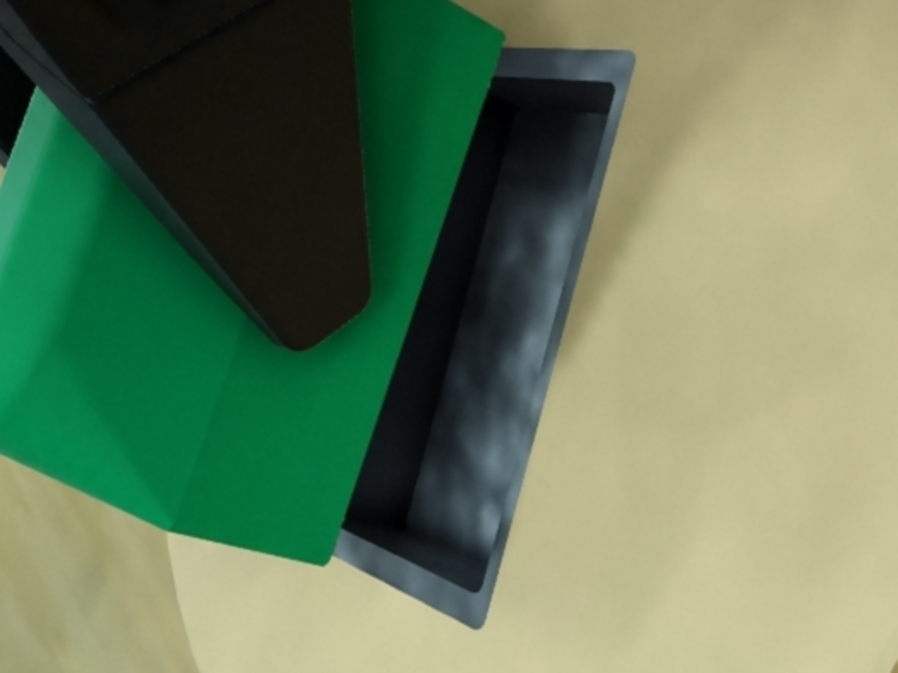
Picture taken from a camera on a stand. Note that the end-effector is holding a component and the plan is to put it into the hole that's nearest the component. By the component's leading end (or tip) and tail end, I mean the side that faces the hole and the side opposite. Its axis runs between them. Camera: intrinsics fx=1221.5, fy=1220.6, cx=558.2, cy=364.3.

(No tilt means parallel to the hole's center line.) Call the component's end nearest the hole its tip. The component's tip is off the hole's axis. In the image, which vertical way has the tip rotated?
Down
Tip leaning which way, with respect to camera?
Toward the camera.
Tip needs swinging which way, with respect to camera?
Away from the camera.
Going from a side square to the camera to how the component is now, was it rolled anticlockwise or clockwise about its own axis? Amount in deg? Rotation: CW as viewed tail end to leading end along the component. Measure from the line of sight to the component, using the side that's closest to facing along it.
anticlockwise, 5.9°
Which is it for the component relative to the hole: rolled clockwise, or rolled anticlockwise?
anticlockwise
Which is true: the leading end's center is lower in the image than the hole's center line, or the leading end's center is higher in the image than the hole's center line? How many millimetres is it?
higher, 0.3 mm
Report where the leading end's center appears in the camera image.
[356, 285]
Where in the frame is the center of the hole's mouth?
[460, 317]
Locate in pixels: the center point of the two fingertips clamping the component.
[279, 310]
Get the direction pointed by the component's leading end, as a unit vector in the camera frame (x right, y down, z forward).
[0.75, 0.29, 0.59]
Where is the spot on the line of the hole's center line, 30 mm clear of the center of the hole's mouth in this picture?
[272, 264]
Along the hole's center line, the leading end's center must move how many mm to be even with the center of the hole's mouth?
17.6 mm
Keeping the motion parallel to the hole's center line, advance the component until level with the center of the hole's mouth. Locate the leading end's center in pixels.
[459, 314]
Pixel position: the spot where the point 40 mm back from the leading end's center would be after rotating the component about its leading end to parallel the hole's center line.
[38, 196]
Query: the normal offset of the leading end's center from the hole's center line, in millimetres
0.5 mm
